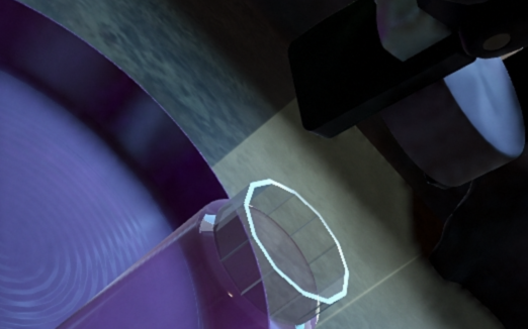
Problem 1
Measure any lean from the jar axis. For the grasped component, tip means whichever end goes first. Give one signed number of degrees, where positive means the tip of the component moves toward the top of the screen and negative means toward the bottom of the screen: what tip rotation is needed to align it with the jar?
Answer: -9
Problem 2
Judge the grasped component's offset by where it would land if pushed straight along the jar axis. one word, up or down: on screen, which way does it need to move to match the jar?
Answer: down
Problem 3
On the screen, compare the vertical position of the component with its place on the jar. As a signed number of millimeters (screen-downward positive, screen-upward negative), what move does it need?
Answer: +9.4 mm
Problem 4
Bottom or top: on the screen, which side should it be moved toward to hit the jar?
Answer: bottom
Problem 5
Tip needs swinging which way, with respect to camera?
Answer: Toward the camera.
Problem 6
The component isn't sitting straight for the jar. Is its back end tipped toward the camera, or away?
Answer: Toward
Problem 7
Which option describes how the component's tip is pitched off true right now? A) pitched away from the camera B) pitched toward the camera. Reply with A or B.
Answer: A
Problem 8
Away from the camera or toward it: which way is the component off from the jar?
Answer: toward
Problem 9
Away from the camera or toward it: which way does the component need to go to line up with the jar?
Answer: away
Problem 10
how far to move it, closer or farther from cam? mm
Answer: farther, 6.4 mm
